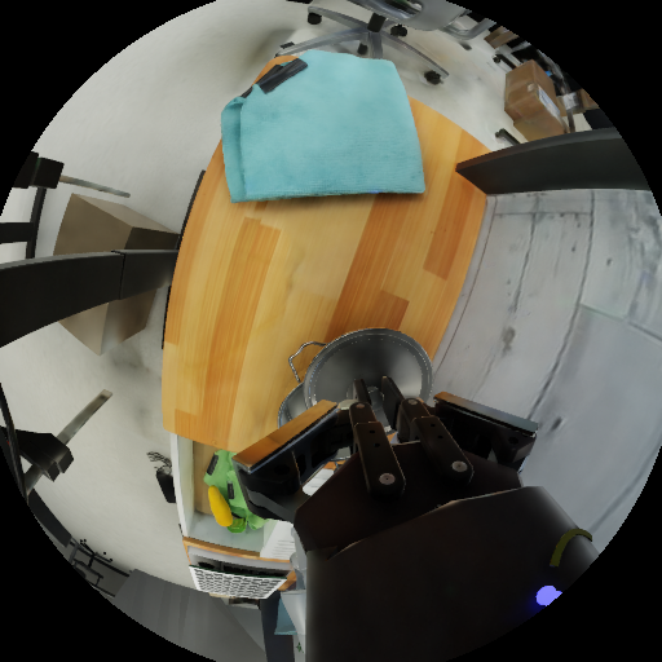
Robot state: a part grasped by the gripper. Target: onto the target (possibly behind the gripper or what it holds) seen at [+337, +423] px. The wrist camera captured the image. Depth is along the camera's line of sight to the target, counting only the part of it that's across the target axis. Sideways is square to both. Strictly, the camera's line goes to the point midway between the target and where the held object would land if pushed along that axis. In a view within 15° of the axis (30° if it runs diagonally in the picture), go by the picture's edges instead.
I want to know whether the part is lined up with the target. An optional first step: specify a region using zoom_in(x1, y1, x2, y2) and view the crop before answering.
zoom_in(180, 280, 460, 560)
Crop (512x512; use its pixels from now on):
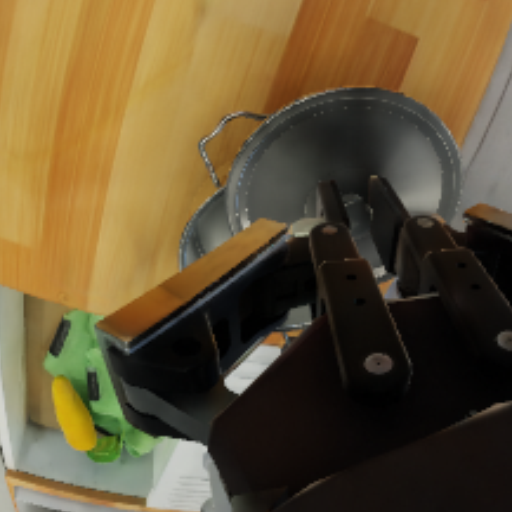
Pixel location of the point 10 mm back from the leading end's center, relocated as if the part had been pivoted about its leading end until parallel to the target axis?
[355, 213]
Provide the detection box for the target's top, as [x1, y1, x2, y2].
[177, 164, 390, 333]
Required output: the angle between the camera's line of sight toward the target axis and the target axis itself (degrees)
40°
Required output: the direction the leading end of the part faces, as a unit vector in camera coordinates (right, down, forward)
[-0.02, -0.33, 0.94]
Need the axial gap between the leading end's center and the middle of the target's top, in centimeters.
0.79 cm
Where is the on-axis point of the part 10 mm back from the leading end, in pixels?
[351, 214]
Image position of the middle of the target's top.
[288, 261]
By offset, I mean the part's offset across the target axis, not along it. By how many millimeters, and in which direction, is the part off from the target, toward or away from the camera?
24.4 mm toward the camera
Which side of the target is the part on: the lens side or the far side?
the lens side
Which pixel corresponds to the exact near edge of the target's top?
[247, 173]
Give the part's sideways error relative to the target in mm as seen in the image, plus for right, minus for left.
+33.1 mm
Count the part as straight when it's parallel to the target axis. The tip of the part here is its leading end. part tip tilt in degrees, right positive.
8
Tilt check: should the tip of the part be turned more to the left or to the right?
left
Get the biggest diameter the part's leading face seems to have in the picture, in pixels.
239 px
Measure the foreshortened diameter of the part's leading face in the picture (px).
198 px
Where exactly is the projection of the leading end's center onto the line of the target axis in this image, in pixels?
[291, 272]
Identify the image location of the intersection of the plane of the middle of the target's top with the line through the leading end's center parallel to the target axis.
[342, 191]
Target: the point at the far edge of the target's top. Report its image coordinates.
[319, 324]
